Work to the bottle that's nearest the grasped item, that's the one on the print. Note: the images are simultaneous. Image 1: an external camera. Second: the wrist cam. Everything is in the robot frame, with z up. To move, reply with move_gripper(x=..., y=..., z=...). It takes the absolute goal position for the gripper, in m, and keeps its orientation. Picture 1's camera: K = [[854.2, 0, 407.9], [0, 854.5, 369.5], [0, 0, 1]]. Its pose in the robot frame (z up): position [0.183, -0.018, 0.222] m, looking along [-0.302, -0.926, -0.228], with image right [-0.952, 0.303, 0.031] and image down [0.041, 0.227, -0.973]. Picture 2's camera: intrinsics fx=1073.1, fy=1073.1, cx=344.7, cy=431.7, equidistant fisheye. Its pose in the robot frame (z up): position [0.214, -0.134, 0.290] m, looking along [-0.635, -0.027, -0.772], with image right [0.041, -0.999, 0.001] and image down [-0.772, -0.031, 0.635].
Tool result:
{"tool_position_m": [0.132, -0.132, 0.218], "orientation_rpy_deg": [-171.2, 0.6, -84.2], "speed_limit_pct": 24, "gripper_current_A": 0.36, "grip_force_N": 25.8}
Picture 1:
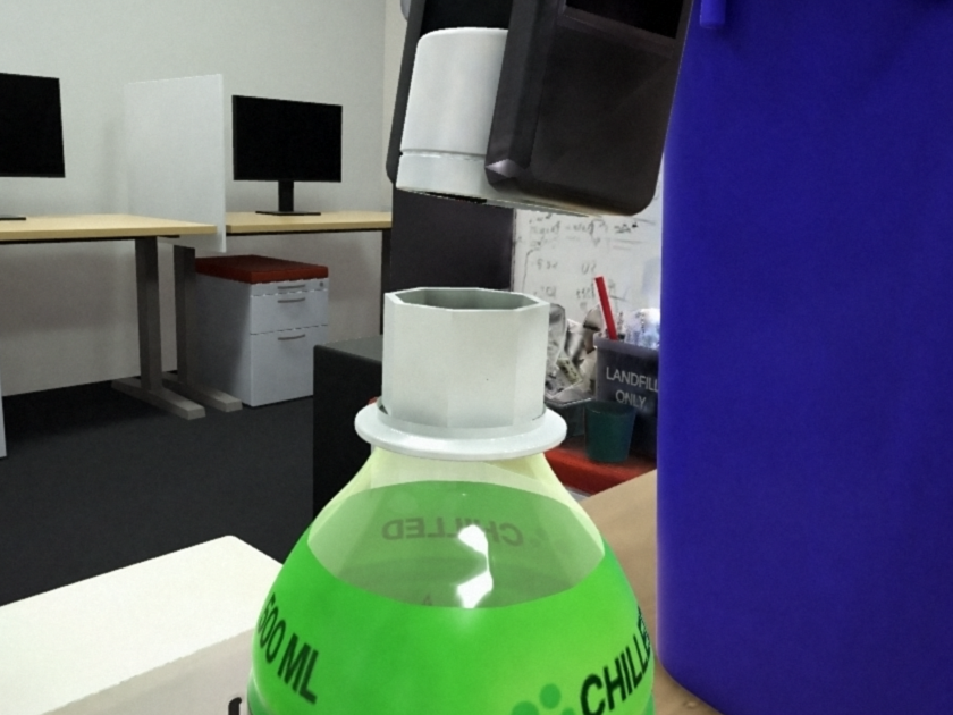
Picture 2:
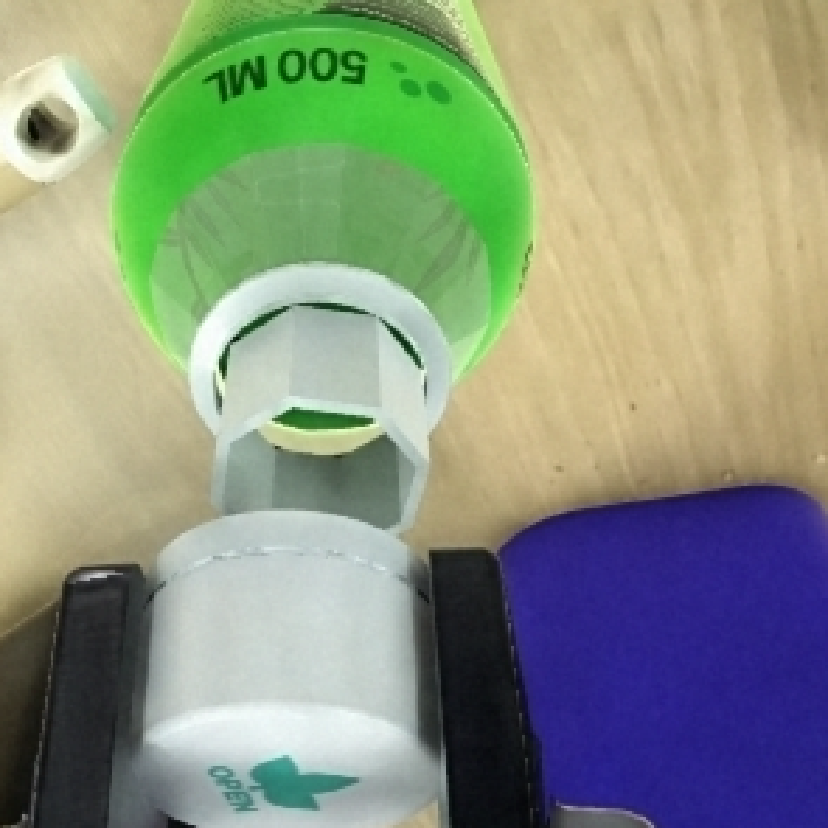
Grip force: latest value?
25.8 N
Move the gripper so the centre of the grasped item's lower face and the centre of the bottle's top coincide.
move_gripper(x=0.135, y=-0.134, z=0.204)
